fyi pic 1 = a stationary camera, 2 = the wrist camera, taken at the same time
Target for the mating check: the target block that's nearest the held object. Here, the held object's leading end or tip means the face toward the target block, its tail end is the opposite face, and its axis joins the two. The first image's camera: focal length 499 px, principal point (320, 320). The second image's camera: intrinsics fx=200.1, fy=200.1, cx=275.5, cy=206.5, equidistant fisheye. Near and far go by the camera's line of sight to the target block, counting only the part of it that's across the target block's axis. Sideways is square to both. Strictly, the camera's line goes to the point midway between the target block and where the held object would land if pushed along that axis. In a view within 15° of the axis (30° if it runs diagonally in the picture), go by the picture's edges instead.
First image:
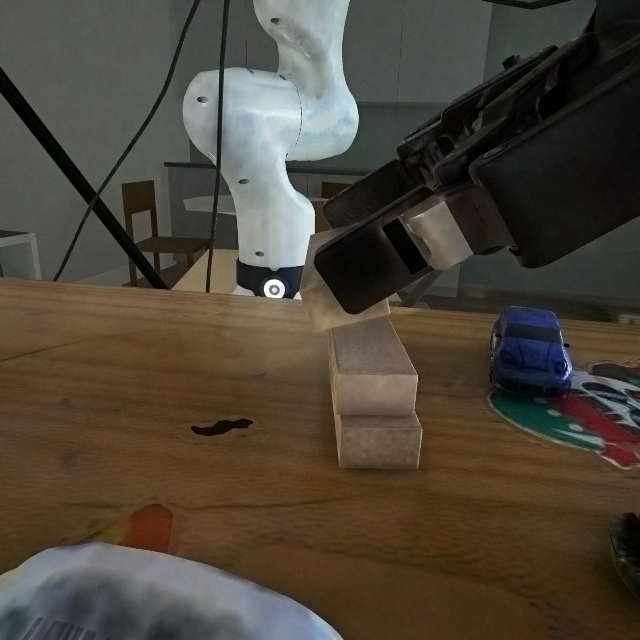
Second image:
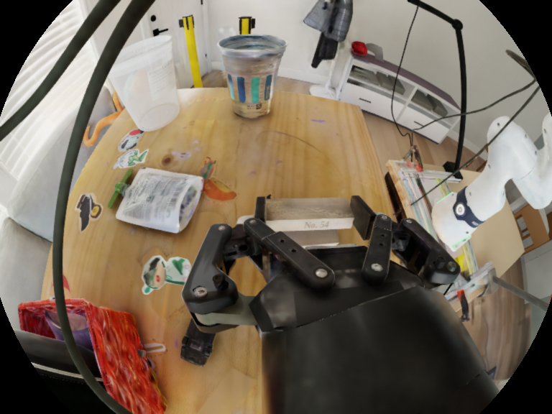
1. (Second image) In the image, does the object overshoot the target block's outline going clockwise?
Yes.
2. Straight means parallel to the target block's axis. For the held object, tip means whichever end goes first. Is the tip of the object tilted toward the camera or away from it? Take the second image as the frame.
toward
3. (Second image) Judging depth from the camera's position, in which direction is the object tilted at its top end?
Away from the camera's position
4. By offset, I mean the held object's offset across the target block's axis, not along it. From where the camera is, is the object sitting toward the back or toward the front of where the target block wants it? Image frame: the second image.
back
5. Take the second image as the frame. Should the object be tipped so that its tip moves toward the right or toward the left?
Its tip should move toward the left.
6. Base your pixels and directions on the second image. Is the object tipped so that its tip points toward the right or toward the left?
Its tip points toward the right.
